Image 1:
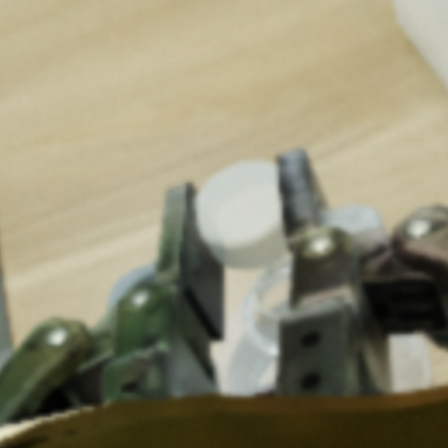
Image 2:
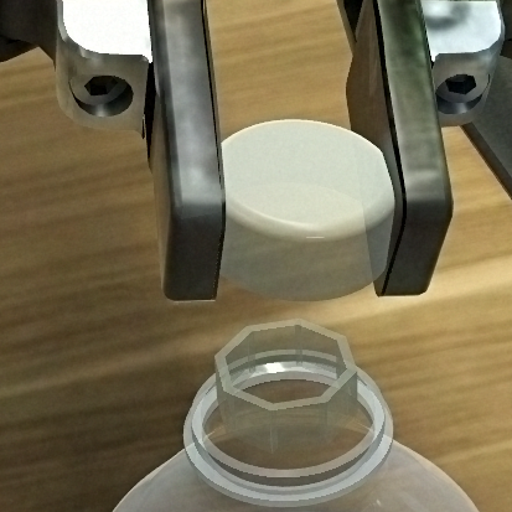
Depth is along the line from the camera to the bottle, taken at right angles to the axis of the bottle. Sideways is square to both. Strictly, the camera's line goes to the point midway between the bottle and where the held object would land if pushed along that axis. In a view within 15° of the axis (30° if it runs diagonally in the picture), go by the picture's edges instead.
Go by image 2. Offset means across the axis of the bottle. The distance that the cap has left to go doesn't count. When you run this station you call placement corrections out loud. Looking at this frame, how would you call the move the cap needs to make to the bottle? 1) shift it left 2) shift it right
1
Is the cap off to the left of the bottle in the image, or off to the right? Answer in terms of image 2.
It's off to the right.
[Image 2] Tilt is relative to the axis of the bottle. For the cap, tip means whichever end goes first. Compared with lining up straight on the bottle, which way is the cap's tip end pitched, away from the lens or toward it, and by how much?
Away from the lens, 2°
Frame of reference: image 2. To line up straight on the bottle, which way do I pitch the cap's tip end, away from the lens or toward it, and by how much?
Toward the lens, 2°
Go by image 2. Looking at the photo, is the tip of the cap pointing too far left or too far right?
It's pointing too far left.
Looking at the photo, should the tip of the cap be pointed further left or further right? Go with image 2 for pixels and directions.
It should be pointed further right.
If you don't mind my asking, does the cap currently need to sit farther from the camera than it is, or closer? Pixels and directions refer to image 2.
farther
